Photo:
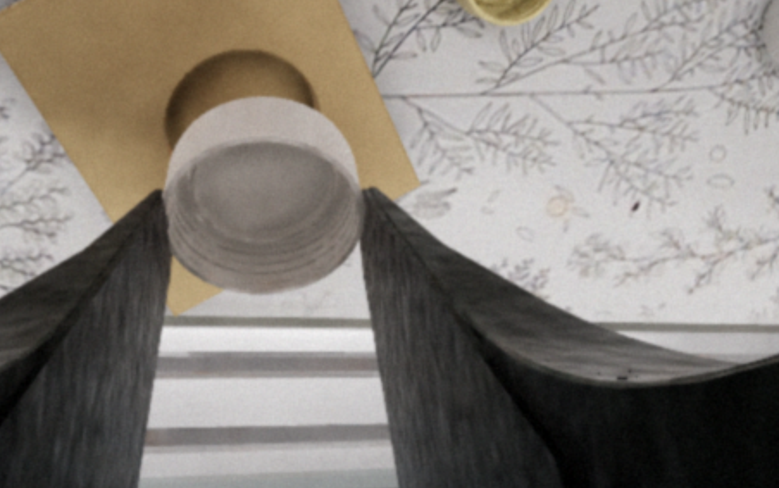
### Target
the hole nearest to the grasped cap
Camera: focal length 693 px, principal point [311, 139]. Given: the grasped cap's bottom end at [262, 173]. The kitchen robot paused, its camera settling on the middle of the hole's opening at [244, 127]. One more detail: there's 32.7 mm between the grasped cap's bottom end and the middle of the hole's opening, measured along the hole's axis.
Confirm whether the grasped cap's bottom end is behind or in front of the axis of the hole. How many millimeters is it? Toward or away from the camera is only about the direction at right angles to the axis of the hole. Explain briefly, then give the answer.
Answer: Leading end at [262, 173], hole at [244, 127]
Gap along the axis ≈ 32.7 mm
Pushed straight in, it lands at [245, 129]
Its miss has a component of 2.2 px away from the viewer
Scale that way ≈ 3.65 px/mm
Offset = 2.2 / 3.65 = 0.6 mm
Answer: behind, 0.6 mm

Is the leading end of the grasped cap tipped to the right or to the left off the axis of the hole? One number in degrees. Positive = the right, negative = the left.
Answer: 13

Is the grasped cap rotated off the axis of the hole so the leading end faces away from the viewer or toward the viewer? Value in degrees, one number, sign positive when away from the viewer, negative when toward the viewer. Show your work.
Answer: Leading end at [262, 173]
10 mm back along its center line: [263, 201]
If it were straight, that would be at [269, 189]
The difference has a component of 9.2 px away from the viewer
At about 4.49 px/mm, that's 9.2 / 4.49 = 2.0 mm
Its rear end leans asin(2.0 / 10) = 12° that way, so its leading end points toward the viewer
Answer: -12

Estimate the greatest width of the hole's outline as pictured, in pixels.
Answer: 159 px

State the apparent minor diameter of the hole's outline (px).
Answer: 150 px

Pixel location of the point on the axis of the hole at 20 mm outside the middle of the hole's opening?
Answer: [254, 152]

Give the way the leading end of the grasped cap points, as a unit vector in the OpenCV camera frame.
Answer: [-0.07, -0.55, 0.83]

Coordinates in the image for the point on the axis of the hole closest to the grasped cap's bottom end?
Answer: [262, 170]
